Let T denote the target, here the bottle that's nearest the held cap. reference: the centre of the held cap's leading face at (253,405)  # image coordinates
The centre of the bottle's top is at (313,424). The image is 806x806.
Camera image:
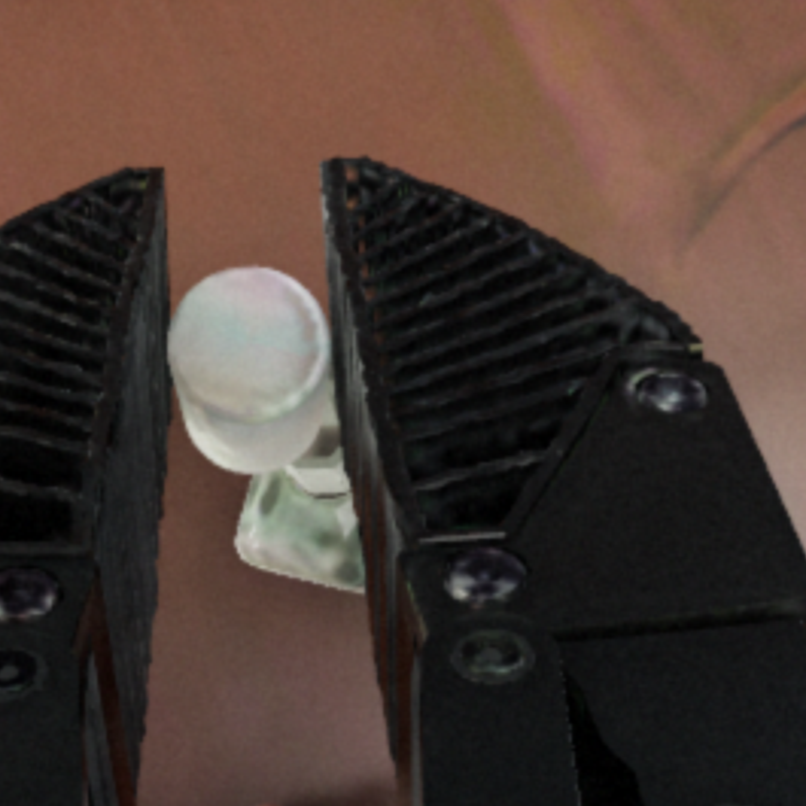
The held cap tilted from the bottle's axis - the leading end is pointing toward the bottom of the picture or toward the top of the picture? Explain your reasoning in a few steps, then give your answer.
Leading end at (253,405)
30 mm back along its center line: (248,341)
If it were straight, that would be at (218,350)
The difference has a component of 9.9 px toward the top of the picture
At about 10.08 px/mm, that's 9.9 / 10.08 = 1.0 mm
Its upper end leans asin(1.0 / 30) = 2° that way, so its leading end points toward the bottom of the picture
Answer: Down
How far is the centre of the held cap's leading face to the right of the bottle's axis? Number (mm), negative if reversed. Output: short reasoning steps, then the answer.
Leading end at (253,405), bottle at (313,424)
Gap along the axis ≈ 14.0 mm
Pushed straight on, it lands at (265,425)
Its miss has a component of 47.9 px left
Scale that way ≈ 8.02 px/mm
Offset = 47.9 / 8.02 = 6.0 mm
Answer: -6.0
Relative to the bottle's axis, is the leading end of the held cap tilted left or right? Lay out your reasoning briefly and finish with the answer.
Leading end at (253,405)
30 mm back along its center line: (248,341)
If it were straight, that would be at (218,350)
The difference has a component of 30.0 px right
At about 10.38 px/mm, that's 30.0 / 10.38 = 2.9 mm
Its upper end leans asin(2.9 / 30) = 6° that way, so its leading end points left
Answer: Left
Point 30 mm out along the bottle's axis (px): (293,377)
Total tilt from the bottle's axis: 6°
